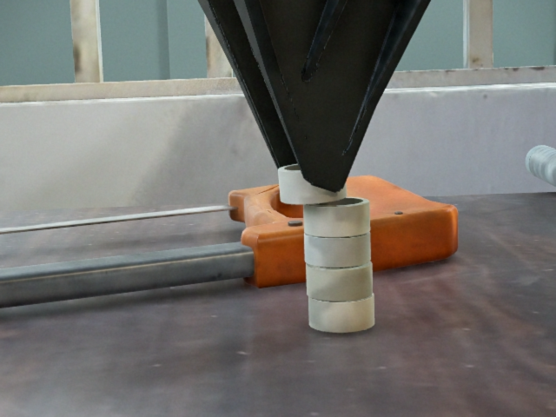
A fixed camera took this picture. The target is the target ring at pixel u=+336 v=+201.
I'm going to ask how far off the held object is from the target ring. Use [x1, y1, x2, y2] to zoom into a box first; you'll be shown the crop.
[220, 130, 390, 300]
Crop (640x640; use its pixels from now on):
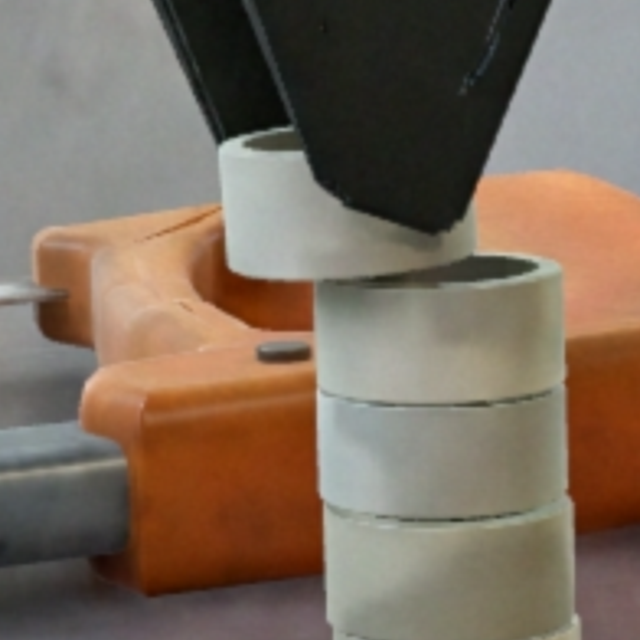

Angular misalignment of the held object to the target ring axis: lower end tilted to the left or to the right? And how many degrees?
Right, 3 deg

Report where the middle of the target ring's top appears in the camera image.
[438, 268]

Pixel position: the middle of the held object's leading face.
[353, 258]

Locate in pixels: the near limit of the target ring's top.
[440, 287]

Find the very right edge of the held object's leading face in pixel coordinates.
[478, 248]

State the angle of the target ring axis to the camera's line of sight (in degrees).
82 deg

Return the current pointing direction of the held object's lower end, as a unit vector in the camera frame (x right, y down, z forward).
[0.08, 0.98, 0.16]

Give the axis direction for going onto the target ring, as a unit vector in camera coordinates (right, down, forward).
[0.03, 0.99, 0.15]

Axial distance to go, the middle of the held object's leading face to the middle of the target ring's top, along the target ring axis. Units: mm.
1 mm

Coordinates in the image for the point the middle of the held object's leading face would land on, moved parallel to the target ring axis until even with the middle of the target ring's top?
[353, 274]

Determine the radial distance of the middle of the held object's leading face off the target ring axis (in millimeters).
8 mm
